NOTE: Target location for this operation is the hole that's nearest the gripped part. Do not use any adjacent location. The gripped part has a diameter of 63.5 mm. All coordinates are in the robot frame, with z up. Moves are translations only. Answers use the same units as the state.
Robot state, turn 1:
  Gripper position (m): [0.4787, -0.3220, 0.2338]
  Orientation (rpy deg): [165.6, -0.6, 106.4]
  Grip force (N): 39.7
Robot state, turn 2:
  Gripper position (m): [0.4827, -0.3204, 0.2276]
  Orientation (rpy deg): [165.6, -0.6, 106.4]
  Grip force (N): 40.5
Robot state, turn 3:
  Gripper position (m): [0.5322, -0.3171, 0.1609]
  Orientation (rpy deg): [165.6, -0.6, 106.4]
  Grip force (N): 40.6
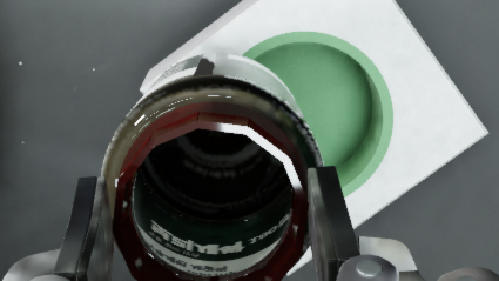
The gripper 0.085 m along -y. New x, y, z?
[0.5322, -0.4021, 0.1609]
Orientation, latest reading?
[165.6, -0.6, 106.4]
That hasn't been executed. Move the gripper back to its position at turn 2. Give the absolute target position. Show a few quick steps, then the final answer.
Now at [0.5322, -0.3171, 0.1609]
Move by [-0.0495, -0.0033, 0.0667]
x: 0.5322 - 0.0495 = 0.4827
y: -0.3171 - 0.0033 = -0.3204
z: 0.1609 + 0.0667 = 0.2276
So: [0.4827, -0.3204, 0.2276]
